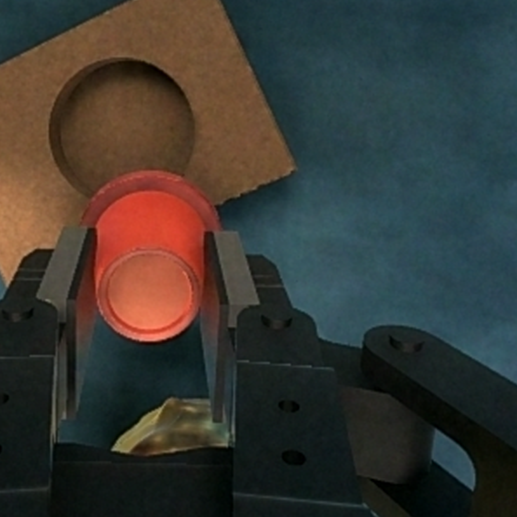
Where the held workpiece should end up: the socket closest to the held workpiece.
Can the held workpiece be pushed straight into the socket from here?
Not yet. Tilt the held workpiece's back end 8° to the left and 11° toward the top of the picture, pivoting on its leading end. Move the held workpiece 8.0 mm to the left and 24.4 mm toward the top of the picture. Then slide it straight in.
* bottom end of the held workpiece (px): (150, 238)
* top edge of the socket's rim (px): (120, 57)

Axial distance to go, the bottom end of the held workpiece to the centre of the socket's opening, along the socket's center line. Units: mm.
Can't tell exactly from nearly end-on: about 1 to 20 mm. A side view would settle it.
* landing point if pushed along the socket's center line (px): (154, 234)
